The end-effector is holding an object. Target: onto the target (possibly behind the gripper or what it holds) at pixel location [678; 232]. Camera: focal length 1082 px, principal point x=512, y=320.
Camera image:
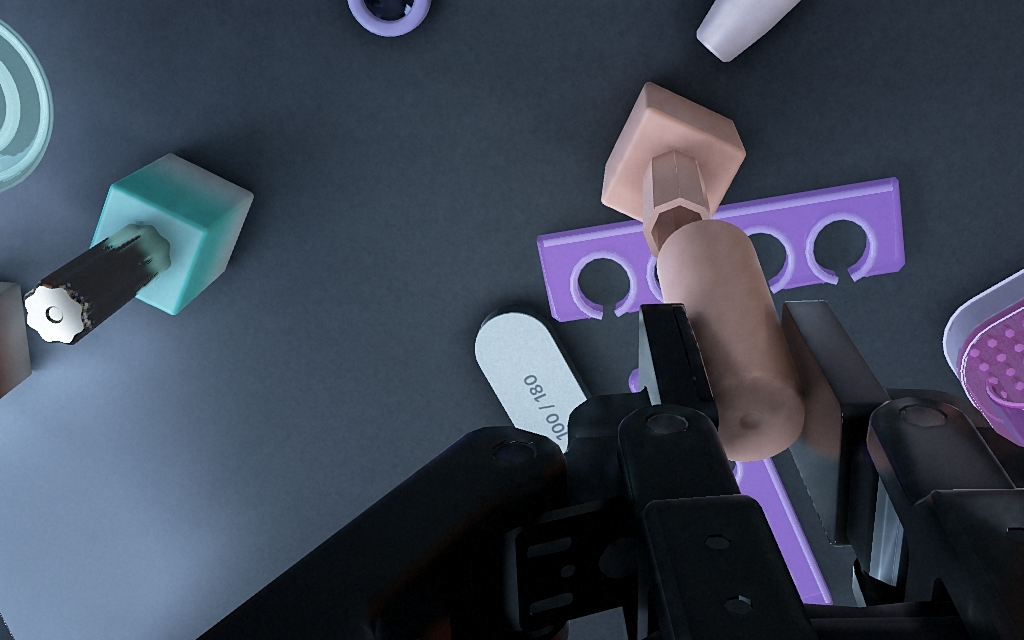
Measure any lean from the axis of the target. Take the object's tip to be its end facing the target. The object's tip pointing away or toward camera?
toward
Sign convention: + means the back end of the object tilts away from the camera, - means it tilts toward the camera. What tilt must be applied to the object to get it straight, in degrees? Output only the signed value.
-12
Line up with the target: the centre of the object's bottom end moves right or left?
Left
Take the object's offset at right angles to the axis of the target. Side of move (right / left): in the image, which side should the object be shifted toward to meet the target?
Left
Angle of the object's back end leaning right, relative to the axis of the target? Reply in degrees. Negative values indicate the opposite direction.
3
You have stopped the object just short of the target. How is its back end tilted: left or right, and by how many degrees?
Right, 3°
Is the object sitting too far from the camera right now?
Yes
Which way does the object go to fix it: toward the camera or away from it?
Toward the camera, 2.6 mm.
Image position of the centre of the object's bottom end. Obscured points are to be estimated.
x=706, y=263
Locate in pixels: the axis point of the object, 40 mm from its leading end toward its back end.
x=743, y=392
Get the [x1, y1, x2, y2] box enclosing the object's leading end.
[656, 219, 755, 305]
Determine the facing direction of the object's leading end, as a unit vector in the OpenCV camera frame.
[0.01, -0.53, 0.85]
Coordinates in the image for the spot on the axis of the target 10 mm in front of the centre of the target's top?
x=680, y=247
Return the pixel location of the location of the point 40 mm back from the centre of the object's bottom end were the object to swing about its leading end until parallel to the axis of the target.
x=721, y=347
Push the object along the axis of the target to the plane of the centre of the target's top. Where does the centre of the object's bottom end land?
x=702, y=241
